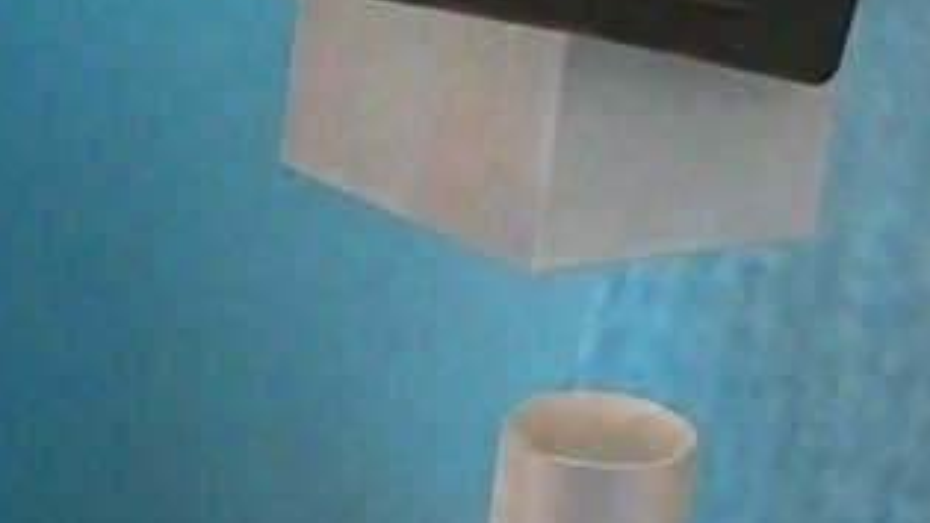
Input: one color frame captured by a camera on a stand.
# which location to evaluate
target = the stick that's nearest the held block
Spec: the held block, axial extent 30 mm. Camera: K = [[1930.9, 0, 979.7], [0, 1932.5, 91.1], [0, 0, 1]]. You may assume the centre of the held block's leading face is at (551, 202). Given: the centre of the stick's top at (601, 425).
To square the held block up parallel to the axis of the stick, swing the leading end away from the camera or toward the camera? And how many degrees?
Away, 1°
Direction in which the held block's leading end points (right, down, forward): [-0.18, 0.97, 0.16]
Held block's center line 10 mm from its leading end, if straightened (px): (568, 71)
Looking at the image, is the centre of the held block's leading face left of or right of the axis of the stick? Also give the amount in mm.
Left, 5.9 mm
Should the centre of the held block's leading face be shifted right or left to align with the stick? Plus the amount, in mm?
Right, 5.9 mm
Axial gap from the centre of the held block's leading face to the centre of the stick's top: 18.1 mm
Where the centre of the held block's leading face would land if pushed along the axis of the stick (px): (522, 430)
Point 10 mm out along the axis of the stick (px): (618, 303)
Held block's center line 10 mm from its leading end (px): (570, 71)
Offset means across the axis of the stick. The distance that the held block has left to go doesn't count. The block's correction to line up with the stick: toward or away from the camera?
Away
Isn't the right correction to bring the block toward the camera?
No
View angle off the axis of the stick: 68°
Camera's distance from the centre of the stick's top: 15.5 cm
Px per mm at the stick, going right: 13.1
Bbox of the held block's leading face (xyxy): [275, 144, 817, 279]
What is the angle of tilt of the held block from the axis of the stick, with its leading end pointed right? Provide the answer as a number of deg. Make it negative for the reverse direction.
-1
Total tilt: 2°
